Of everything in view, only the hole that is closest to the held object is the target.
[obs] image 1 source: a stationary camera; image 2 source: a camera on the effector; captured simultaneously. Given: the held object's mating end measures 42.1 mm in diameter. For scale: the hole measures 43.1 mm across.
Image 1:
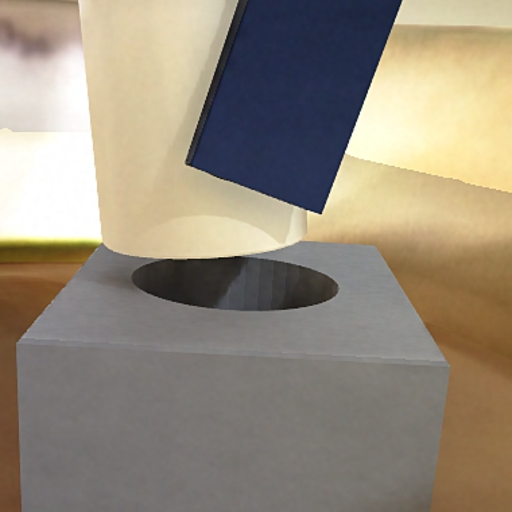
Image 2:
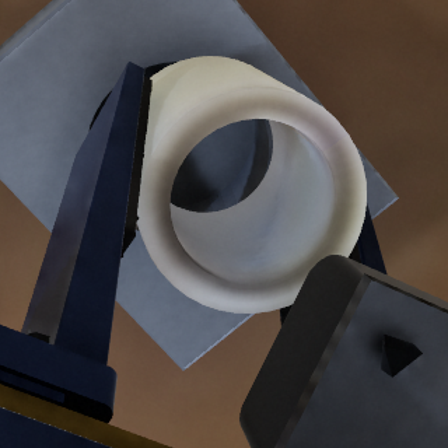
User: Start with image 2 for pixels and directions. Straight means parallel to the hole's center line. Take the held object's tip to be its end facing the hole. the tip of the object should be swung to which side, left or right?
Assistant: right
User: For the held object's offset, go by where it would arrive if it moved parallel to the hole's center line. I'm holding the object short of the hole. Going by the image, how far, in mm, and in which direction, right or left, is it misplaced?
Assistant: 6.8 mm, right
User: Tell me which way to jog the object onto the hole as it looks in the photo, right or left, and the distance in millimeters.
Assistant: Left, 6.8 millimeters
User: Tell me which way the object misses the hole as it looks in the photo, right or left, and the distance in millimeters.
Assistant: Right, 6.8 millimeters
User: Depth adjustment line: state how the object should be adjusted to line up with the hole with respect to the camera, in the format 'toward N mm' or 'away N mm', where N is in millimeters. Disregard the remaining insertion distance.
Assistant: away 1.3 mm
